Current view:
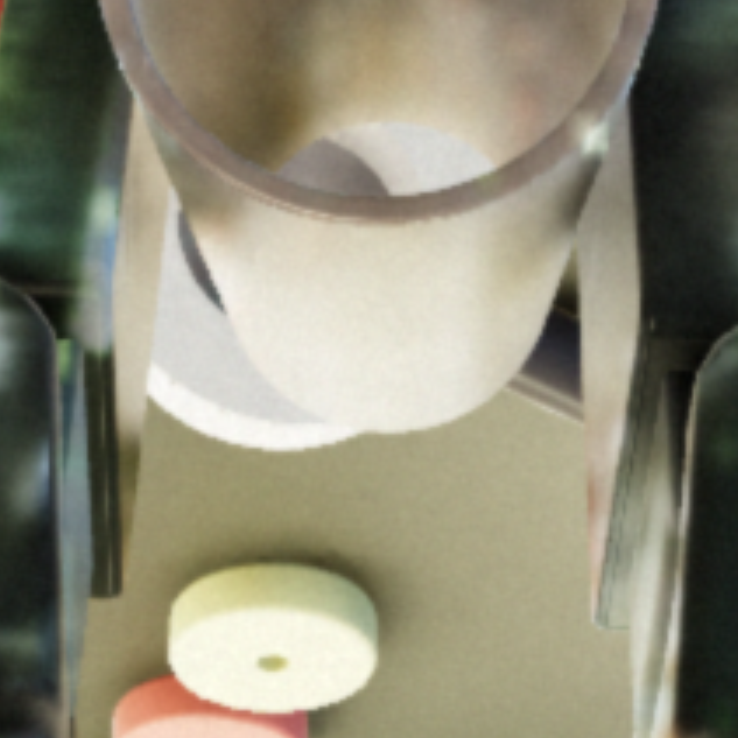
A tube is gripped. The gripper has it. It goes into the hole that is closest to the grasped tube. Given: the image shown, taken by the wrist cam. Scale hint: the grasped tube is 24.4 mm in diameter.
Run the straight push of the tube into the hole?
No. Swing the tube's tail end 5° to the right and 2° toward the bottom of the picture, pivoting on its leading end. Move the tube 17.9 mm toward the top of the picture. Then push it straight in.
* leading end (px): [388, 267]
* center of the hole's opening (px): [301, 216]
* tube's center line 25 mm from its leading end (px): [386, 207]
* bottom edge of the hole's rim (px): [300, 340]
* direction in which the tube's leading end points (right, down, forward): [-0.01, 0.14, 0.99]
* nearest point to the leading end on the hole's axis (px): [380, 28]
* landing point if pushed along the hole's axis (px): [306, 378]
